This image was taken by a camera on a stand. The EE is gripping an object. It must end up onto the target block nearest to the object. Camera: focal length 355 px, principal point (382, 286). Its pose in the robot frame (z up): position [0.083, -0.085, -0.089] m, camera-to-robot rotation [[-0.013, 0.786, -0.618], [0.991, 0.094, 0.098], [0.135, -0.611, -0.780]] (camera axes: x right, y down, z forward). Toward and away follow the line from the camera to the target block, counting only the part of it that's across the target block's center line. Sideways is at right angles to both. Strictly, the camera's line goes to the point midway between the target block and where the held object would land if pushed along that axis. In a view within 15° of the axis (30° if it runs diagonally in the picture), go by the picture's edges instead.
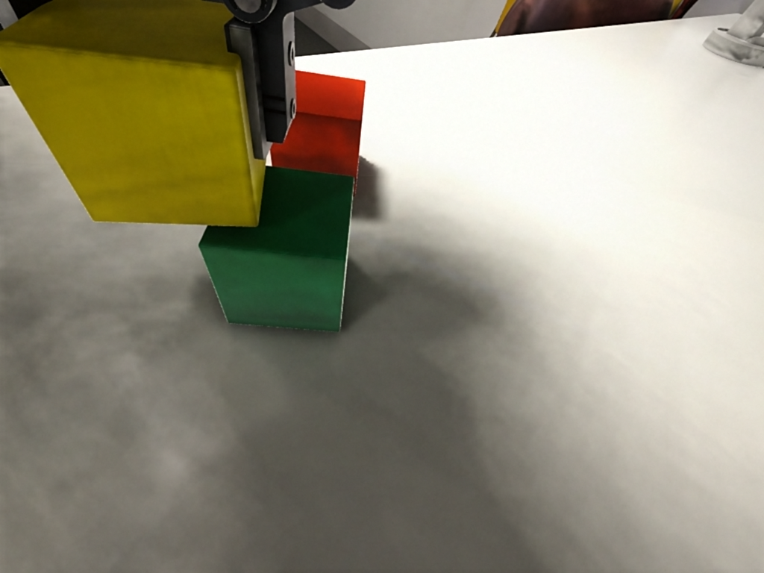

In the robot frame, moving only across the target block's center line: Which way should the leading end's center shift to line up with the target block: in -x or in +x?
+x
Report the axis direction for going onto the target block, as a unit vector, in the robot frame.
[0.00, 0.00, -1.00]
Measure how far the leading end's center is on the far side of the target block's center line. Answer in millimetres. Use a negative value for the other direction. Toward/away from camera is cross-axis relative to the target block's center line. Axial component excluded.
15.6
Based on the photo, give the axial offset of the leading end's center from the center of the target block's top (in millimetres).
3.8
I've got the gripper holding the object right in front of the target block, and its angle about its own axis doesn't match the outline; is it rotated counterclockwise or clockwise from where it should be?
It's rotated 8° counterclockwise from where it should be.
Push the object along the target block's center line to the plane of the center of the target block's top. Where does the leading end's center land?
(196, 189)
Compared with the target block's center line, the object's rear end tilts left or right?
right
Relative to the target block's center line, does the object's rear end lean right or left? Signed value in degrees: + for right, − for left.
2
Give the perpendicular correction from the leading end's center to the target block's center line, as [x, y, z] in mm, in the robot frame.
[3.5, 33.7, 0.0]
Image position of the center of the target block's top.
(286, 205)
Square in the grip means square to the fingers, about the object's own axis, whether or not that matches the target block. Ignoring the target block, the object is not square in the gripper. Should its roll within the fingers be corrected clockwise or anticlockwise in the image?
Clockwise
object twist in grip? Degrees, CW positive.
-9°
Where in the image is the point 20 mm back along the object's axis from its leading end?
(178, 128)
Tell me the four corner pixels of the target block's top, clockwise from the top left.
(236, 160), (355, 175), (346, 260), (195, 245)
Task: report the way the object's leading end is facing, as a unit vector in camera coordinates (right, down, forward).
[-0.16, 0.63, 0.76]
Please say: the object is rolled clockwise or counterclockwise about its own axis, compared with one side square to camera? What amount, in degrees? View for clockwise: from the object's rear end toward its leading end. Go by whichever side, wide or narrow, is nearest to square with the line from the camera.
19° clockwise
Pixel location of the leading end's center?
(193, 180)
